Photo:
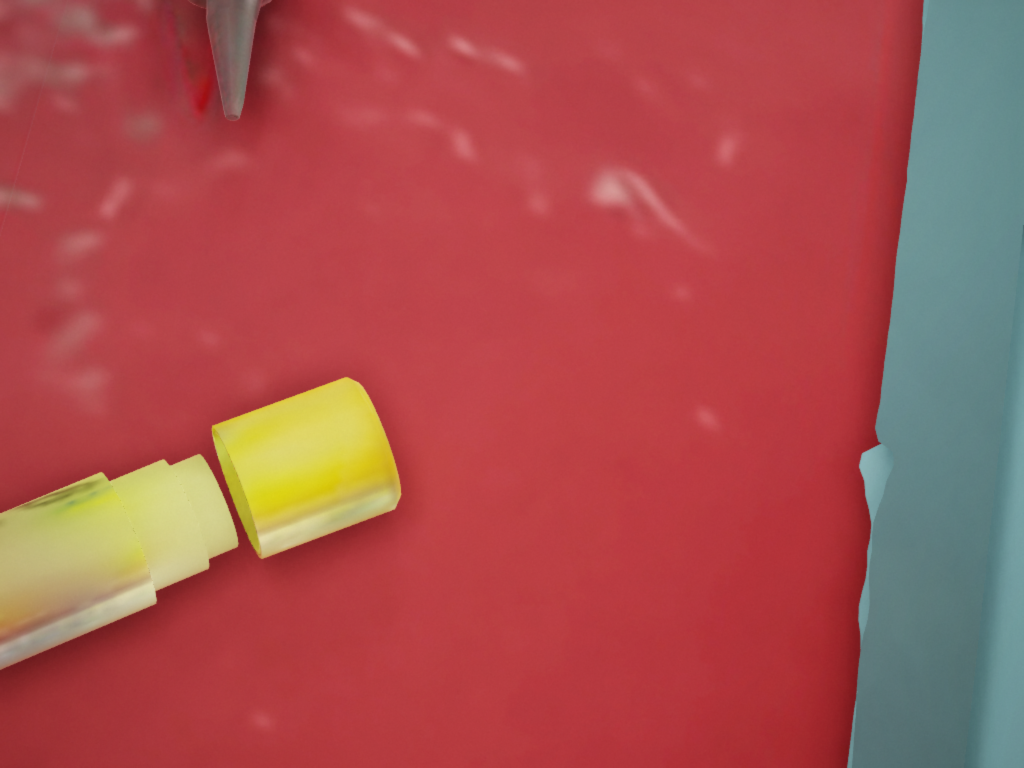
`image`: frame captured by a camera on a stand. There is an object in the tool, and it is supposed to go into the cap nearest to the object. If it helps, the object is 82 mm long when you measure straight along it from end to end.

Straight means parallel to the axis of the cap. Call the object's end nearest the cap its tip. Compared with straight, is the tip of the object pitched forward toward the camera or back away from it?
The tip is pitched back away from the camera.

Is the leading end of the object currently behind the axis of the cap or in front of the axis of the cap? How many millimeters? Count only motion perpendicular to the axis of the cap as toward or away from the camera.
2 mm behind

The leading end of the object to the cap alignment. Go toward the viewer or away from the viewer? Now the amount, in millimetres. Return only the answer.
2 mm toward

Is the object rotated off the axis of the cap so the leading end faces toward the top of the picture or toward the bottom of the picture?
up

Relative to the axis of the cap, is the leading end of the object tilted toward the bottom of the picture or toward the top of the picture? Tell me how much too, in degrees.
2° up
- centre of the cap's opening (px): (237, 492)
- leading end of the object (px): (217, 500)
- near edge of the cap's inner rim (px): (242, 490)
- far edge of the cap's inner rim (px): (231, 494)
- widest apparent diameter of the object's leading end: 101 px
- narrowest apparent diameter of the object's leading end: 13 px
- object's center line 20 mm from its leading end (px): (109, 545)
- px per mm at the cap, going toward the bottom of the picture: 5.9
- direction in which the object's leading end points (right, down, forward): [0.90, -0.37, 0.23]
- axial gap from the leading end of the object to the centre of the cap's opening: 3 mm
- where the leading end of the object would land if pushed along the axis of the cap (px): (236, 493)
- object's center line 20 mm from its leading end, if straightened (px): (106, 541)
